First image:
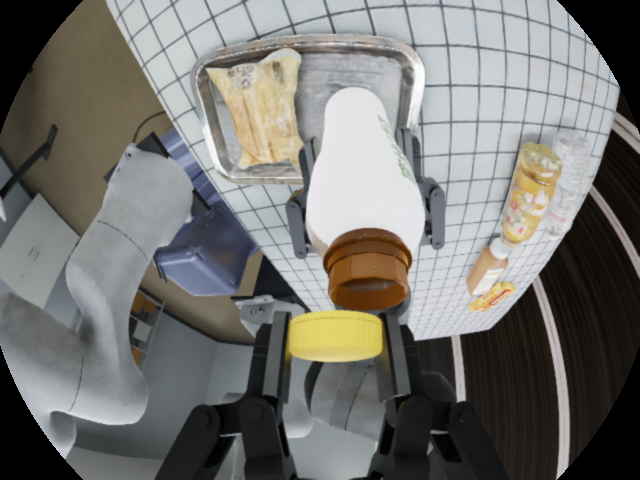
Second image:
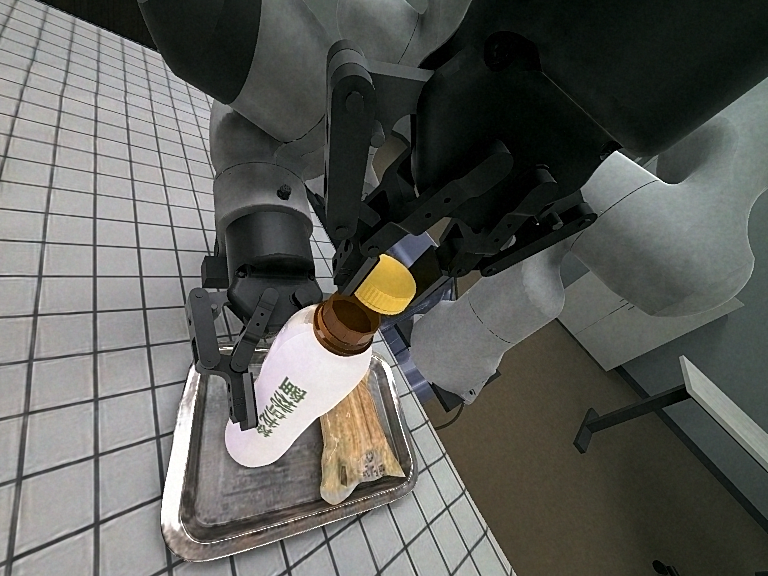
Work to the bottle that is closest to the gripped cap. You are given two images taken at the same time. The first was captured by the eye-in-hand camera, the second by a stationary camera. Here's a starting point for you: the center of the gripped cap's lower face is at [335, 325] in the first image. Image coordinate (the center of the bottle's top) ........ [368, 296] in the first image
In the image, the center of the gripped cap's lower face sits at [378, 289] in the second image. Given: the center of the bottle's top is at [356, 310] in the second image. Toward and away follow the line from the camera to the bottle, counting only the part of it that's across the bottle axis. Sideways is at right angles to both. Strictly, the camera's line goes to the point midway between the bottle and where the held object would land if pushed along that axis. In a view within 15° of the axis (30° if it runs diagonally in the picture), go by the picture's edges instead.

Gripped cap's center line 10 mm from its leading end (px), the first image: [335, 347]
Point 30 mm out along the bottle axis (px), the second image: [383, 276]
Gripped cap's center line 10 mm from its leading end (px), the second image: [386, 278]
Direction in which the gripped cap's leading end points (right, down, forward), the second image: [-0.47, 0.66, 0.59]
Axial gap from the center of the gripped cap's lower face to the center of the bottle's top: 10 mm
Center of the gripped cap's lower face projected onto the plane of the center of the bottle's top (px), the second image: [370, 299]
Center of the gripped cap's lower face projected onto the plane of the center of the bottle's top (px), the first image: [336, 305]
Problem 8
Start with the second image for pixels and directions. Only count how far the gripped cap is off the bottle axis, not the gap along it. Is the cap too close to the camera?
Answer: No.
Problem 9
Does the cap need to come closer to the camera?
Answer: Yes.
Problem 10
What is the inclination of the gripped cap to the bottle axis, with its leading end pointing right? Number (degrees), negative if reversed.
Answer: 4
